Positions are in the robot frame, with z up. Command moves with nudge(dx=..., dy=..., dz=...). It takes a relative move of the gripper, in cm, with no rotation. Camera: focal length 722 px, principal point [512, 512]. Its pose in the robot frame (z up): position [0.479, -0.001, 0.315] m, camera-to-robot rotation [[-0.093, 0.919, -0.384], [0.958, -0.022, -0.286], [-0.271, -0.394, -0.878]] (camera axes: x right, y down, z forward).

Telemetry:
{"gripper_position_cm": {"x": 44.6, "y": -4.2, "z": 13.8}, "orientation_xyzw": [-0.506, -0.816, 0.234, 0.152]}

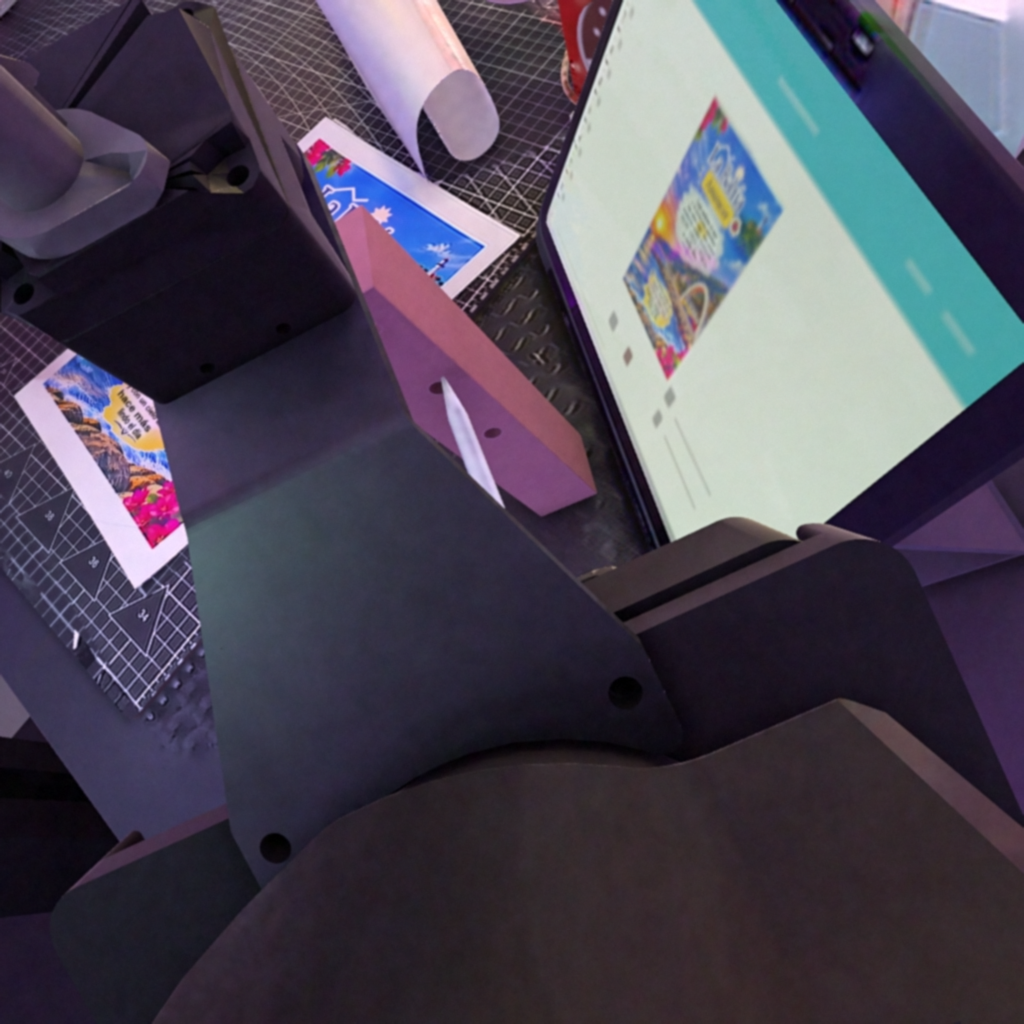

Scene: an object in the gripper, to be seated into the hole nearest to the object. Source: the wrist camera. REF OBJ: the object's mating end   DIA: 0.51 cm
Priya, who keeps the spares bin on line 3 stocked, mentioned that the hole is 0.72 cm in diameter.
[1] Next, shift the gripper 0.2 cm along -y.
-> nudge(dx=0.0, dy=-0.2, dz=0.0)
